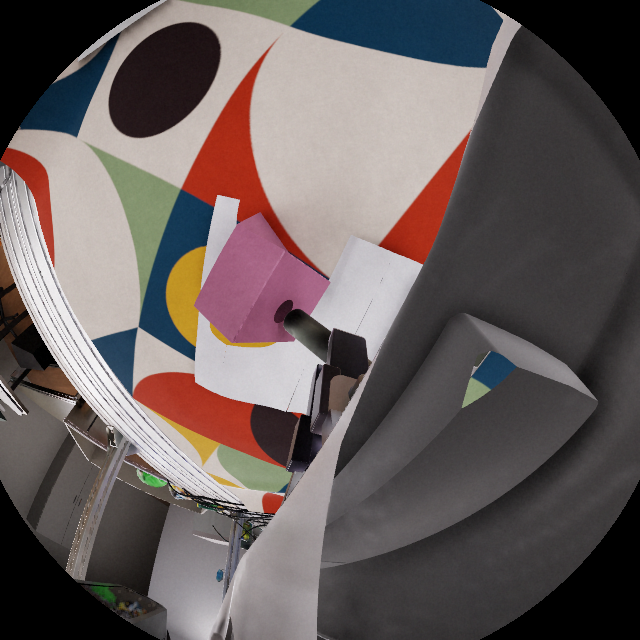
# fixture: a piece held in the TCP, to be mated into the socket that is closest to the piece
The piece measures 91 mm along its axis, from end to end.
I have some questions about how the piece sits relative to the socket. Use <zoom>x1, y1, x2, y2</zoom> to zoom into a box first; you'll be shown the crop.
<zoom>270, 260, 370, 360</zoom>
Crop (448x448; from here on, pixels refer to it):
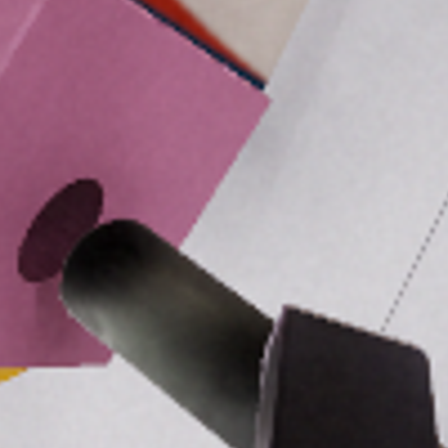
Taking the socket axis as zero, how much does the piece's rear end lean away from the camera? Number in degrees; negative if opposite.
-9
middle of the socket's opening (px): [61, 231]
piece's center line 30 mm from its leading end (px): [250, 382]
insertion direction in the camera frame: [-0.78, -0.54, 0.32]
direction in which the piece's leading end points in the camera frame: [-0.71, -0.52, 0.47]
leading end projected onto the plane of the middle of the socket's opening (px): [64, 237]
